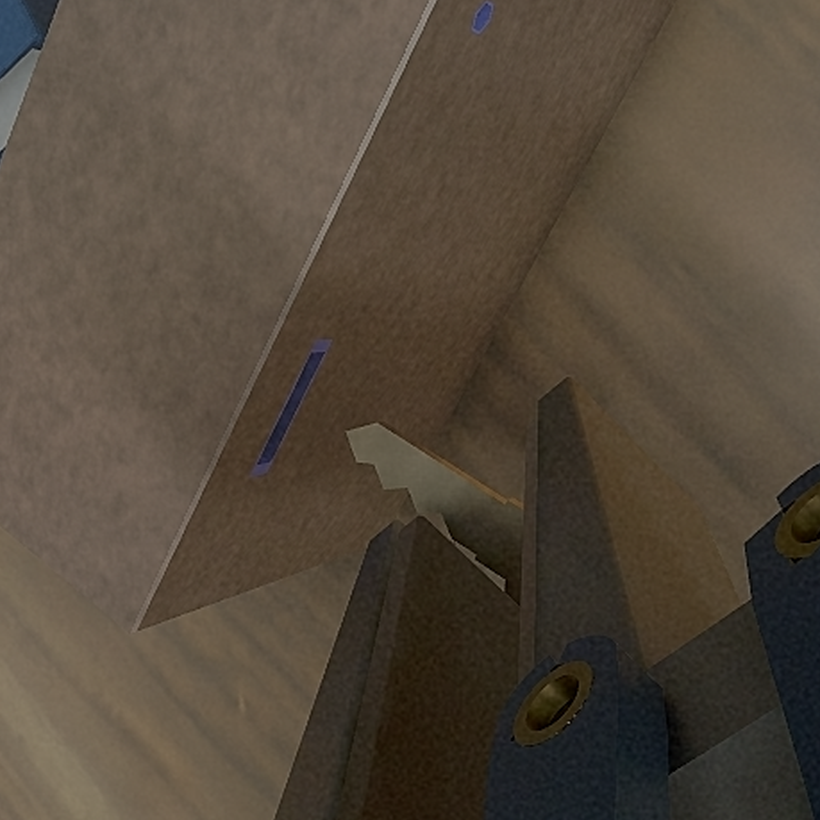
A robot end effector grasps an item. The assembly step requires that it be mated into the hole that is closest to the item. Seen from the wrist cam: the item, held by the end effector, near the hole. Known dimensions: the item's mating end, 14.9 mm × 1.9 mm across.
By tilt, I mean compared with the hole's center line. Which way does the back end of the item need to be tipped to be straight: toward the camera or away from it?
The back end needs to be tipped toward the camera.
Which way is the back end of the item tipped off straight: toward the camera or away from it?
The back end is tipped away from the camera.
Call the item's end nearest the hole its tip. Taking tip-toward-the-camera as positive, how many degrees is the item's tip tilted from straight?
4 degrees
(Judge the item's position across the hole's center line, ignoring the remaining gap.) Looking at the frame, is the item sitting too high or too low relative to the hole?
Too high
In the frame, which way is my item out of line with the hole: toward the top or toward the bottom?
top
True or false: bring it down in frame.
True
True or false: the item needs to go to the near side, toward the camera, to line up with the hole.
False
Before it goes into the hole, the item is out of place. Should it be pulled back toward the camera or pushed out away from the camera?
Pushed out
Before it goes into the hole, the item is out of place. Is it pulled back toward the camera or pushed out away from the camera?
Pulled back
